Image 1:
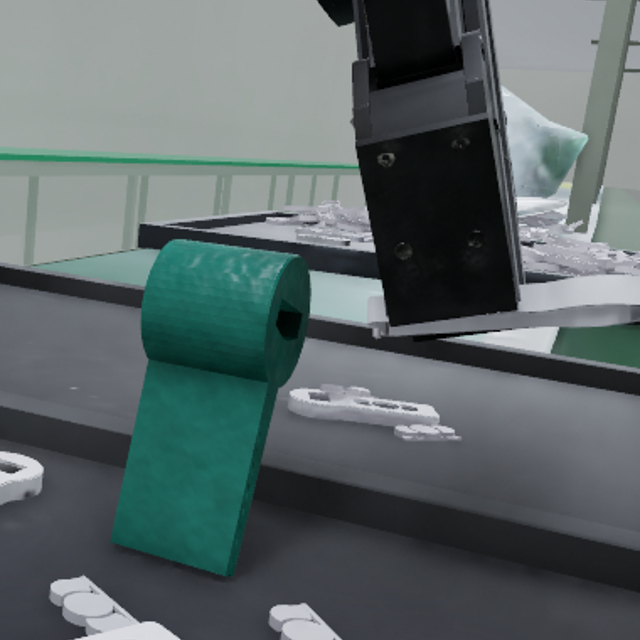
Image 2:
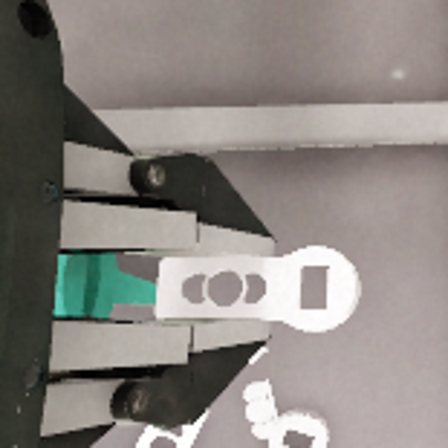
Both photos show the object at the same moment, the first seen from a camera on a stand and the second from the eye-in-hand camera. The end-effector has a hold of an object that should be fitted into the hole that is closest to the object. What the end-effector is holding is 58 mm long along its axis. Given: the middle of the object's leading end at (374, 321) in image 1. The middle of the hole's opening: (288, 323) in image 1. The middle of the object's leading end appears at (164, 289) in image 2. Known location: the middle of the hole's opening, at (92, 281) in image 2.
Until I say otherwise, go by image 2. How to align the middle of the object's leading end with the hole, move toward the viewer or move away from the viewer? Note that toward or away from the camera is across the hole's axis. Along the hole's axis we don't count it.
Away
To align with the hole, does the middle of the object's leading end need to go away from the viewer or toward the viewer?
Away
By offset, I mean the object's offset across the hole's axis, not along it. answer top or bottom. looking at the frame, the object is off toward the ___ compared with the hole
bottom
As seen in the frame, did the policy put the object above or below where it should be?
Below
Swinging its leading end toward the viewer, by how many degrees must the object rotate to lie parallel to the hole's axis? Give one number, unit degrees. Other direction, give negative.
13.1
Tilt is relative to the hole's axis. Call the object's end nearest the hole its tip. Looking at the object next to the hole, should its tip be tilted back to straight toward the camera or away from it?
Its tip should be tilted back toward the camera.
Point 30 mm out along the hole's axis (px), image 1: (413, 343)
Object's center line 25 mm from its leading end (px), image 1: (488, 313)
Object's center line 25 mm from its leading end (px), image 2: (247, 289)
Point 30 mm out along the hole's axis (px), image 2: (202, 282)
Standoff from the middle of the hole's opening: 20.7 mm
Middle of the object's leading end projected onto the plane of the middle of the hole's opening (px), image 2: (86, 289)
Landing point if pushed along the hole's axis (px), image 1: (289, 307)
